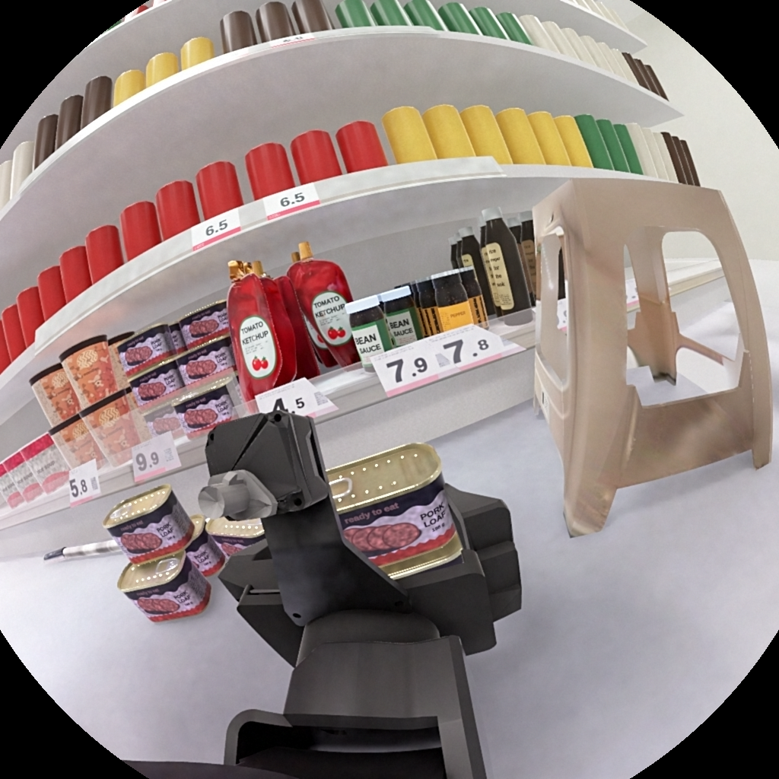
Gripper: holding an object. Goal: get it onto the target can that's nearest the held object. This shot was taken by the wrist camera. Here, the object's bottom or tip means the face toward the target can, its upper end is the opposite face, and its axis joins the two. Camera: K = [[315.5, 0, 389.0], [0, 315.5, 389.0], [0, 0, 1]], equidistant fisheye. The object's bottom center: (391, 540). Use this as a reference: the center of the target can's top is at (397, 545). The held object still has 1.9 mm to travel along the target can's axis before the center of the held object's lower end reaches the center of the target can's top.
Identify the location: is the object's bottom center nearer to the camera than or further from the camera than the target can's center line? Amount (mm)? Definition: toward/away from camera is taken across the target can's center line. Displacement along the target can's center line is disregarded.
6.1 mm further
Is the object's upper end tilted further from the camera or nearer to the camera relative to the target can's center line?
Further
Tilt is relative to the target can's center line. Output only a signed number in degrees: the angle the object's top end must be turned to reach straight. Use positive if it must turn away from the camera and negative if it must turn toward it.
-2
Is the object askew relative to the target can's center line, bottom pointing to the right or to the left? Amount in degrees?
1 deg right
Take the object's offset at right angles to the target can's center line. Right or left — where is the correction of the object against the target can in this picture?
Right
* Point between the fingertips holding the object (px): (377, 509)
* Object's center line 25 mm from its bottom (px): (381, 515)
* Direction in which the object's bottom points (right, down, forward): [0.30, 0.92, 0.26]
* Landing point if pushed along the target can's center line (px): (392, 541)
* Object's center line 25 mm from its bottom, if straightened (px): (381, 516)
